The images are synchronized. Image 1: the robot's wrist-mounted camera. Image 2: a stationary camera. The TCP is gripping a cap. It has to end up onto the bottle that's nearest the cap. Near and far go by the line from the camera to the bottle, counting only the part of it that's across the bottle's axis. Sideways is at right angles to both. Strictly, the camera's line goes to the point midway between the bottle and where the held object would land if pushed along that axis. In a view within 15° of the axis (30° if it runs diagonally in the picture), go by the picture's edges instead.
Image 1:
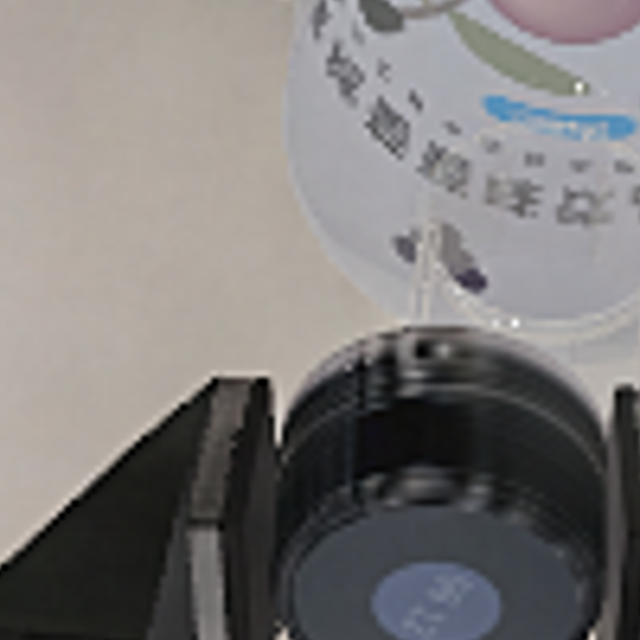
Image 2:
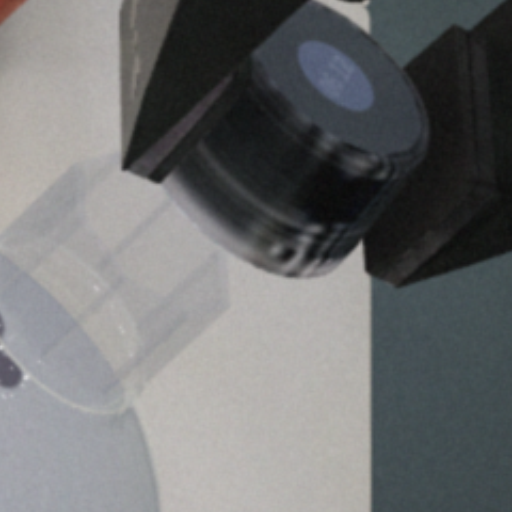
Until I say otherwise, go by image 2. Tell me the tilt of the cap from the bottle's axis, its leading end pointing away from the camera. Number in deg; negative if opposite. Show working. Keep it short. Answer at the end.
If it were straight, the cap would be seen about 61° from end-on
It's seen about 60° from end-on
Its rear end leans 61 - 60 = 1° toward the camera, so its leading end points away from the camera
So: +1
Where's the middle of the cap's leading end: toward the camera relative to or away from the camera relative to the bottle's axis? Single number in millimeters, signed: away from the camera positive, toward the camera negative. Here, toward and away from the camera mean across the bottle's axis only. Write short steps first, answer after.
Image 2: leading end at [242, 183], bottle at [153, 233]
Image 1: leading end at [443, 448], bottle at [529, 350]
Let g be the gap along the axis, d the offset away from image 2's camera, and s the offset downward in image 2
s ≈ 2.9 mm
In image 2 it looks 12.4 mm out along the axis: 0.87 g + 0.5 d = 12.4
In image 1 it looks -6.8 mm across the axis (right is positive): -0.51 d - 0.86 s = -6.8
Solving: g = 9.4 mm, d = 8.4 mm
So: +8.4
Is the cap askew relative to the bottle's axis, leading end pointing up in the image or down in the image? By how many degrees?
Down, 5°
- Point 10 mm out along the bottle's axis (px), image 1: [519, 416]
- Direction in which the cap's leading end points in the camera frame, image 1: [0.08, -0.65, 0.76]
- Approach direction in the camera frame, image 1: [0.16, -0.62, 0.77]
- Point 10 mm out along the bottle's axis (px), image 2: [205, 186]
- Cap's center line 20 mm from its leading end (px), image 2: [335, 77]
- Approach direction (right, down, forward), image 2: [-0.62, 0.59, 0.52]
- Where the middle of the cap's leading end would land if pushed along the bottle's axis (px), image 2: [194, 227]
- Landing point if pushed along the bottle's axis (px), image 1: [454, 385]
